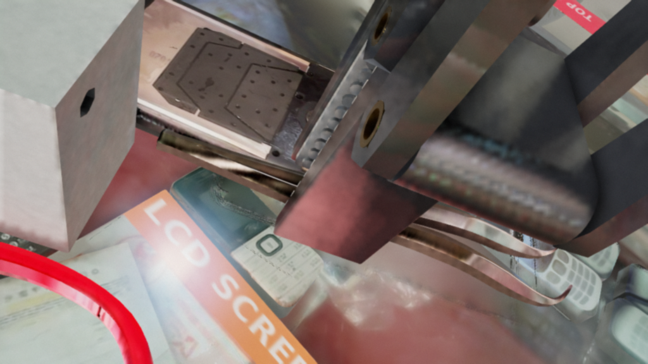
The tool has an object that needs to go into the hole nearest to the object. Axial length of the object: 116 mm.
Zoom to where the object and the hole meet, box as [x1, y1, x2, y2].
[20, 0, 340, 320]
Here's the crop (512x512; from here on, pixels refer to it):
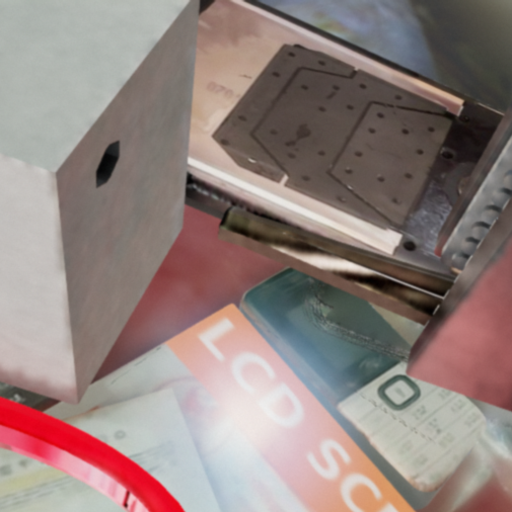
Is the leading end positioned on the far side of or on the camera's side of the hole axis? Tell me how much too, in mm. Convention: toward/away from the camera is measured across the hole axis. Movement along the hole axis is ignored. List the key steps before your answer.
Leading end at x=223, y=221, hole at x=108, y=163
Gap along the axis ≈ 19.8 mm
Pushed straight in, it lands at x=92, y=174
Its miss has a component of 11.1 px towards the camera
Scale that way ≈ 2.28 px/mm
Offset = 11.1 / 2.28 = 4.9 mm
Answer: Camera's side, 4.9 mm
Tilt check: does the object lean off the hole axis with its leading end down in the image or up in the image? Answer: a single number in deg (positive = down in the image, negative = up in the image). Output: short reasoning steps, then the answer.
Leading end at x=223, y=221
30 mm back along its center line: x=412, y=287
If it were straight, that would be at x=411, y=289
The difference has a component of 1.6 px up in the image
At about 6.42 px/mm, that's 1.6 / 6.42 = 0.2 mm
Its back end leans asin(0.2 / 30) = 0° that way
Answer: 0
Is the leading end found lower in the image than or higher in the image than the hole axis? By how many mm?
Lower, 2.3 mm
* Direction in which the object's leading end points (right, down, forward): [-0.93, -0.33, -0.15]
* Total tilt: 1°
